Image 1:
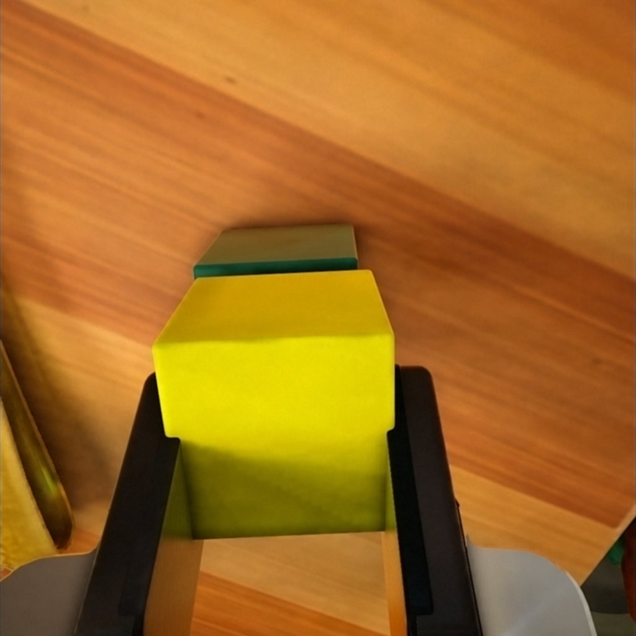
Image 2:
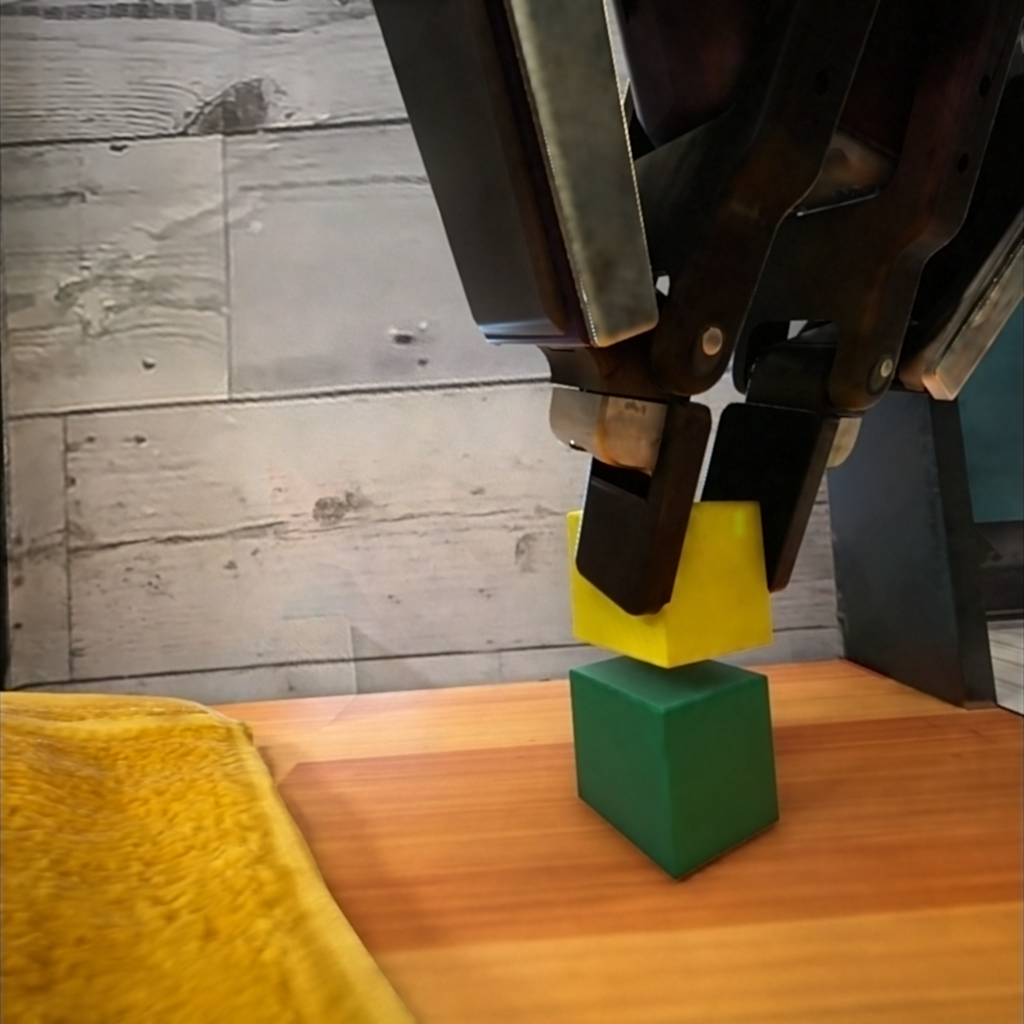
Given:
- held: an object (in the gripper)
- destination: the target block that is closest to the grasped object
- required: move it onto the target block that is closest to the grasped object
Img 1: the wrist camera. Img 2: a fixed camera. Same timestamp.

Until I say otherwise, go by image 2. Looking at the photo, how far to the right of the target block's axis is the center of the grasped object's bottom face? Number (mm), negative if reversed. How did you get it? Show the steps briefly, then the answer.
Leading end at (667, 641), target block at (661, 671)
Gap along the axis ≈ 6.0 mm
Pushed straight on, it lands at (669, 669)
Its miss has a component of 7.7 px right
Scale that way ≈ 4.88 px/mm
Offset = 7.7 / 4.88 = 1.6 mm
=> 1.6
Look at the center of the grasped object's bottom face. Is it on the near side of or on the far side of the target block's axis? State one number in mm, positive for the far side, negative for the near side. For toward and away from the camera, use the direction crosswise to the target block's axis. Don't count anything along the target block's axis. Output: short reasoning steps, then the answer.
Image 2: leading end at (667, 641), target block at (661, 671)
Image 1: leading end at (289, 353), target block at (280, 339)
Let g be the gap along the axis, d the offset away from image 2's camera, and s the offset to the right in image 2
s ≈ 1.6 mm
In image 2 it looks 6.1 mm out along the axis: 0.95 g + 0.31 d = 6.1
In image 1 it looks 2.2 mm out along the axis: 0.4 g - 0.81 d + 0.44 s = 2.2
Solving: g = 6.0 mm, d = 1.1 mm
=> 1.1
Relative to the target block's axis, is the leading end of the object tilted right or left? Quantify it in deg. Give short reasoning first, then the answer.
Leading end at (667, 641)
10 mm back along its center line: (664, 595)
If it were straight, that would be at (663, 595)
The difference has a component of 0.7 px right
At about 4.84 px/mm, that's 0.7 / 4.84 = 0.1 mm
Its back end leans asin(0.1 / 10) = 1° that way, so its leading end points left
=> 1 degree left
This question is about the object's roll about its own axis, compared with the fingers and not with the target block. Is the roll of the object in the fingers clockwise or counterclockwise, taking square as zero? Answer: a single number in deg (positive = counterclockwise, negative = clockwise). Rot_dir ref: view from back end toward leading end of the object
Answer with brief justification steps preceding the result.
Across its leading end, its midline runs from (613, 652) to (714, 632)
Square in the fingers, that would run from (612, 651) to (715, 632)
So it's rolled about 1° counterclockwise
=> 1
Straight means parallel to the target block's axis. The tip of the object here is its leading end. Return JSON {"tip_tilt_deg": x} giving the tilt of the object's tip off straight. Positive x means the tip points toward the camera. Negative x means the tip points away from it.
{"tip_tilt_deg": 2}
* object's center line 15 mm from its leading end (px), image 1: (285, 393)
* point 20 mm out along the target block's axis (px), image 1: (269, 391)
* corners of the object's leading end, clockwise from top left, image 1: (195, 276), (371, 268), (374, 423), (214, 431)
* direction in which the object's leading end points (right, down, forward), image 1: [-0.01, -0.34, 0.94]
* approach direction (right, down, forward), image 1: [0.03, -0.36, 0.93]
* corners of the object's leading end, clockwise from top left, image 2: (572, 639), (667, 623), (774, 644), (667, 669)
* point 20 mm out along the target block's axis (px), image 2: (654, 577)
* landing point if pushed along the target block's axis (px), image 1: (291, 340)
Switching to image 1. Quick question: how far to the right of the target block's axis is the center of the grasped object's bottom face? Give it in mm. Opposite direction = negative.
1.9
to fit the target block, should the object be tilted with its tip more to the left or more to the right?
right
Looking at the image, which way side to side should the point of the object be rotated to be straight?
Right
